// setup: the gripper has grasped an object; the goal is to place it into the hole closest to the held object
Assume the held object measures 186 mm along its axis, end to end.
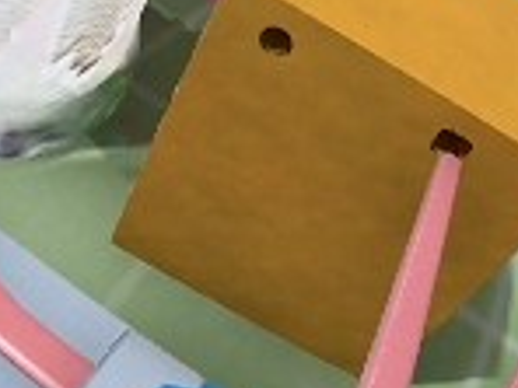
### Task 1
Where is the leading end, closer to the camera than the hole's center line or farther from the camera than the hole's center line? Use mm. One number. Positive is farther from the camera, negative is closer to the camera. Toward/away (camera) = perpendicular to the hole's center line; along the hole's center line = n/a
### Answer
3

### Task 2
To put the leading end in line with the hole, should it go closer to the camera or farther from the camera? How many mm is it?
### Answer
3 mm closer

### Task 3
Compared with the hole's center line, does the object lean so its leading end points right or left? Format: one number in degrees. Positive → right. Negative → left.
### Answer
1
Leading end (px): [448, 162]
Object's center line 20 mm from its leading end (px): [420, 260]
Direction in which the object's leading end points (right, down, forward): [0.24, -0.61, 0.76]
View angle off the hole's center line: 36°

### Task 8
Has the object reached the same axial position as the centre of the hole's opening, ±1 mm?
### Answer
Yes
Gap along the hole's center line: 0 mm
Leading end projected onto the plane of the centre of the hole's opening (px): [449, 161]
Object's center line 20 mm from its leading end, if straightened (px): [424, 262]
